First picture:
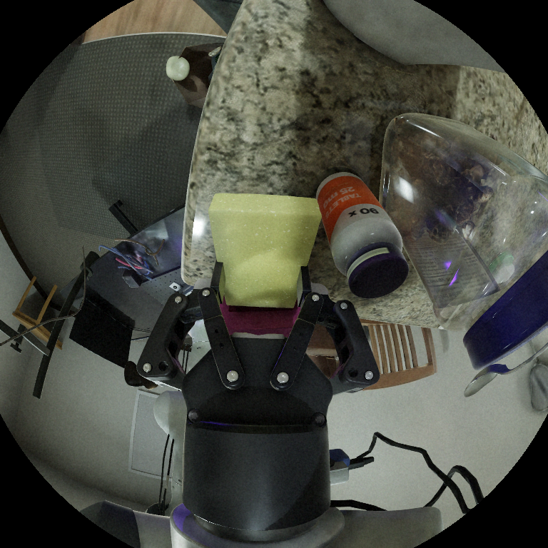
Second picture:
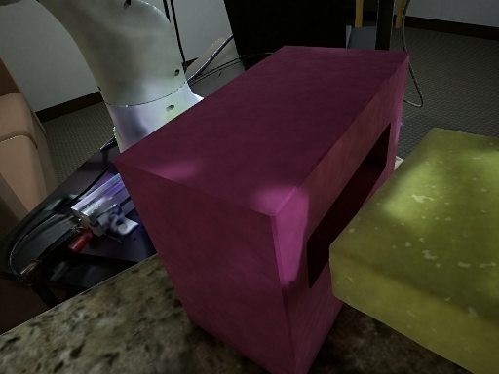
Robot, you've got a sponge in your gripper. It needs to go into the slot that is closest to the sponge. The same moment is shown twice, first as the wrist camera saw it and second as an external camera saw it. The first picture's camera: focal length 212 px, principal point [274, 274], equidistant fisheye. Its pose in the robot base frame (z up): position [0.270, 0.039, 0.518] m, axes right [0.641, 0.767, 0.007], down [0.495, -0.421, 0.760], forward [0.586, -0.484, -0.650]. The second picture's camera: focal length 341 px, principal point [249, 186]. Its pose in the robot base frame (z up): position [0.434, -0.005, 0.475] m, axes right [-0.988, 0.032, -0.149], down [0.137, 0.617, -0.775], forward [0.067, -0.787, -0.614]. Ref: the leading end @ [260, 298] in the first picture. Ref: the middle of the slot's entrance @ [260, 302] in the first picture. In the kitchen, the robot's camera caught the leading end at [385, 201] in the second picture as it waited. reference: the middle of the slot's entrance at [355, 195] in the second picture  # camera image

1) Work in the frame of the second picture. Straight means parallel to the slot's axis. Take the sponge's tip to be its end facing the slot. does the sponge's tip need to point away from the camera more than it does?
no

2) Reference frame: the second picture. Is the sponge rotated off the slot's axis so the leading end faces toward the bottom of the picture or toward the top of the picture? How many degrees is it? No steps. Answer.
Up, 3 deg

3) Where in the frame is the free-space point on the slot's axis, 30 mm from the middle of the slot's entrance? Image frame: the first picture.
[257, 285]

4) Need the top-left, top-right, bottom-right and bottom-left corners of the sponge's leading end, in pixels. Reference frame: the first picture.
[228, 288], [292, 291], [293, 308], [226, 305]

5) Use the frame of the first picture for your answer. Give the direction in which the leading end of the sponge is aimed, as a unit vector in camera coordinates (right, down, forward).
[-0.08, 0.61, 0.79]

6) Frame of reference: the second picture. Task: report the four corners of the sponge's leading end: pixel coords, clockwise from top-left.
[431, 125], [424, 172], [329, 295], [324, 245]

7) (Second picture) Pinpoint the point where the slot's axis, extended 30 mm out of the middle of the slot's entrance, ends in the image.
[455, 223]

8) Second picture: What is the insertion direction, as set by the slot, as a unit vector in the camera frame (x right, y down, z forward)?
[-0.81, -0.26, 0.52]

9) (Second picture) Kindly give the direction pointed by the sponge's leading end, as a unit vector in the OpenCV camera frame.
[-0.72, -0.29, 0.63]

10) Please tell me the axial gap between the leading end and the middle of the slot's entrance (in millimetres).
10.1 mm

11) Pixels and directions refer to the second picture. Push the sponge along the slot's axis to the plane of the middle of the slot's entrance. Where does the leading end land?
[354, 192]

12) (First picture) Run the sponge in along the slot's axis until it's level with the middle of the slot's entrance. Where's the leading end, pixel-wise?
[261, 304]

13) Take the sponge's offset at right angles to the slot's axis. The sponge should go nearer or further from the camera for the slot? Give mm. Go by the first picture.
Further, 1.8 mm.

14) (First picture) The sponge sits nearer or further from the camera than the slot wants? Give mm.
Nearer, 1.8 mm.
